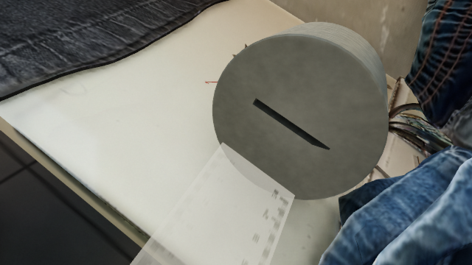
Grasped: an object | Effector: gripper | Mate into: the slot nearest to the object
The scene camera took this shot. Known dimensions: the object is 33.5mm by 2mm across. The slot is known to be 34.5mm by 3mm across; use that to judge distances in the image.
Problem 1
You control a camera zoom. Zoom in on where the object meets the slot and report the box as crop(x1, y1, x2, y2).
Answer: crop(210, 45, 430, 265)
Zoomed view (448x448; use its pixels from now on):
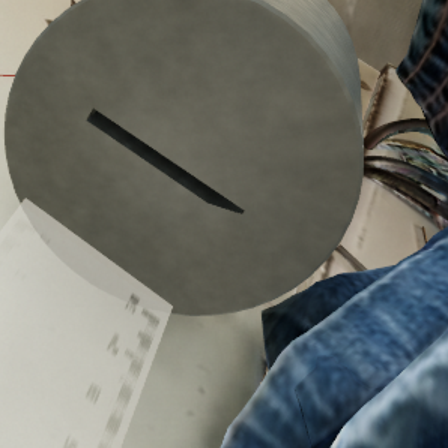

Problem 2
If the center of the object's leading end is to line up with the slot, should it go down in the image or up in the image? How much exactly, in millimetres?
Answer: up, 13.3 mm

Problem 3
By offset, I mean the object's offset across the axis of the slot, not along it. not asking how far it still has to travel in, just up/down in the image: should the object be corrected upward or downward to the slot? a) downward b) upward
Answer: b

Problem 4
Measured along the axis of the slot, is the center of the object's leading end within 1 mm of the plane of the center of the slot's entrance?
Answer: no
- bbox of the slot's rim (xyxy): [88, 110, 244, 210]

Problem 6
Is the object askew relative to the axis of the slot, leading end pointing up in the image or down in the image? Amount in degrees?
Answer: up, 10.5°

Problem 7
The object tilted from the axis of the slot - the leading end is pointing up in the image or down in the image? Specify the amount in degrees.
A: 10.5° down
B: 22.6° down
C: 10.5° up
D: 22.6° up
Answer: C
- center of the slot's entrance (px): (163, 164)
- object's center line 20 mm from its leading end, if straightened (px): (54, 315)
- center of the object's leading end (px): (96, 254)
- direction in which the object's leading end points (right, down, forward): [0.39, -0.54, 0.74]

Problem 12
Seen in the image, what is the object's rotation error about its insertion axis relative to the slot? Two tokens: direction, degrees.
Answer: clockwise 5.5

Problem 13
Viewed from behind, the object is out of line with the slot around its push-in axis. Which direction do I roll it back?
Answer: Counterclockwise
